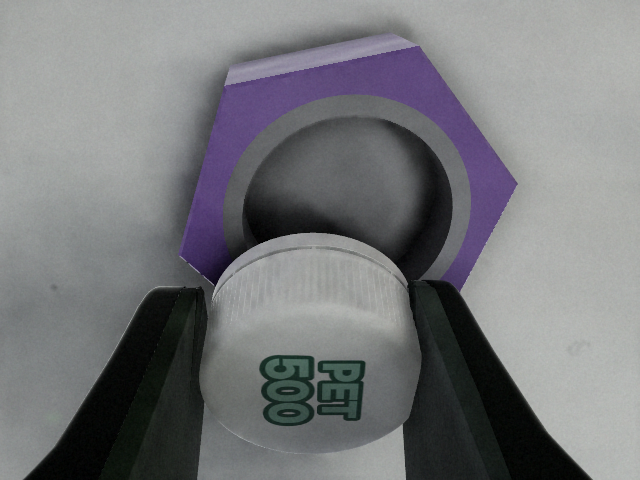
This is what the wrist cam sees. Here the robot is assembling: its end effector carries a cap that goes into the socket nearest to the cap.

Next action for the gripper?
Swing the cap's rear end 6° right and 8° toward the camera, pivoting on its leading end. Move the cap 9 mm right and 12 mm toward the camera. Then slide it straight in.
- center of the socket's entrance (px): (349, 221)
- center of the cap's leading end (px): (312, 313)
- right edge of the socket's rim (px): (452, 196)
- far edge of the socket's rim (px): (367, 306)
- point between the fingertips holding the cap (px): (311, 364)
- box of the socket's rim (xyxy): [242, 115, 452, 309]
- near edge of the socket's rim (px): (327, 118)
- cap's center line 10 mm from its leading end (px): (313, 364)
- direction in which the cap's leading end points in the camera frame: [-0.02, -0.59, 0.81]
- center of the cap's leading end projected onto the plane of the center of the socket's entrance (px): (310, 300)
